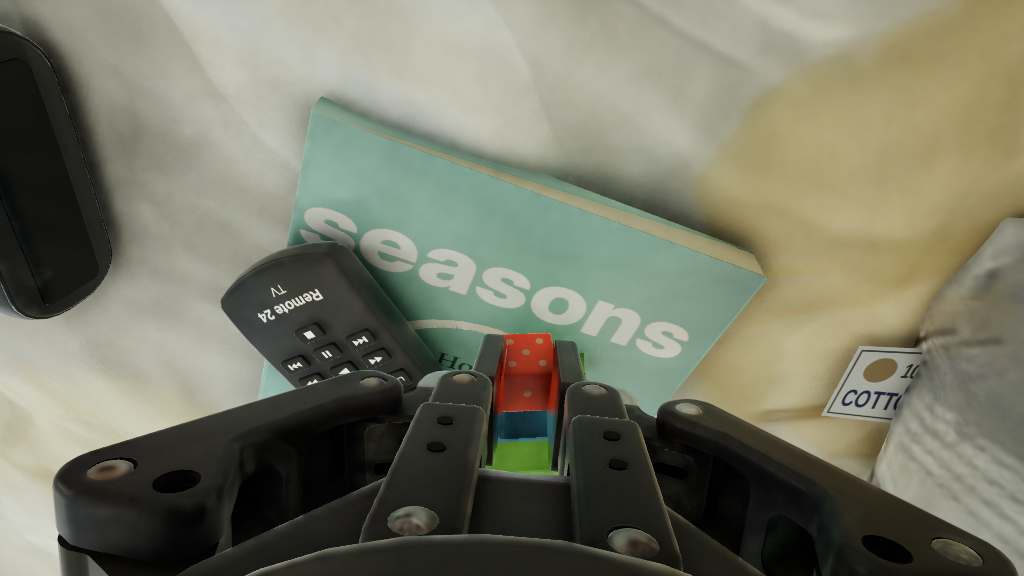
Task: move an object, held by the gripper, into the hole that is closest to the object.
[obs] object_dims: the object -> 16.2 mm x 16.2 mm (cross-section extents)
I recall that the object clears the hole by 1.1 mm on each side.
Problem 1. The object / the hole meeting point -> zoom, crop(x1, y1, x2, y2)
crop(420, 340, 600, 520)
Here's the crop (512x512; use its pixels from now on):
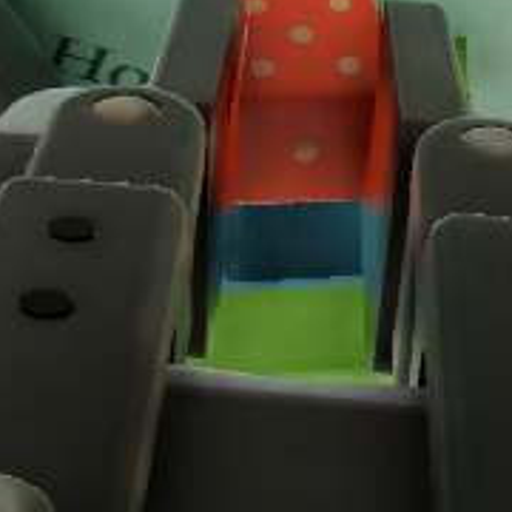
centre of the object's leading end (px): (293,144)
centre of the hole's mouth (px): (304,202)
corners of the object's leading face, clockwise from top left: (211,89), (360,84), (381,203), (220,210)
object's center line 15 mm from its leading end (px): (301,42)
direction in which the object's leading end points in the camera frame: [-0.04, 0.77, 0.63]
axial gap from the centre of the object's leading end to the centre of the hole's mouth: 19.6 mm
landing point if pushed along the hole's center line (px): (321,225)
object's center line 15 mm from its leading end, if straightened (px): (268,72)
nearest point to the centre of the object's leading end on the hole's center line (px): (274,120)
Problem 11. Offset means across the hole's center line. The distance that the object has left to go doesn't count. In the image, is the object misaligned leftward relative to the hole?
No
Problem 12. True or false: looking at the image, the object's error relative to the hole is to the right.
True
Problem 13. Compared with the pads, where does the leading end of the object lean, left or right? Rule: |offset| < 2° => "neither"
neither
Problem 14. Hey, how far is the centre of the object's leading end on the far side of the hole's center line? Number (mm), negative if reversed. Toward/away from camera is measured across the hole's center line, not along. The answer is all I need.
-3.4
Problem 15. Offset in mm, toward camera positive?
3.4 mm
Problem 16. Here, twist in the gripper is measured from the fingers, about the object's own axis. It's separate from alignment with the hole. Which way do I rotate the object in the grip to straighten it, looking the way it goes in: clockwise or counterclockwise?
clockwise
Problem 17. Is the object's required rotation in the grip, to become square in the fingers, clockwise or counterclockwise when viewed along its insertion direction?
Clockwise
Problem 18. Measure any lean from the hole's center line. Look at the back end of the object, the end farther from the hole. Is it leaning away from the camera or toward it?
Away
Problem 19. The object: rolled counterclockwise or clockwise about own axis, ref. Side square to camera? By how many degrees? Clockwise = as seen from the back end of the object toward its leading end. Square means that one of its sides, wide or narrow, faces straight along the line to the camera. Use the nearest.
counterclockwise, 9°
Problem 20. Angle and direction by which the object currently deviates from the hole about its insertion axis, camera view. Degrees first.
7° counterclockwise
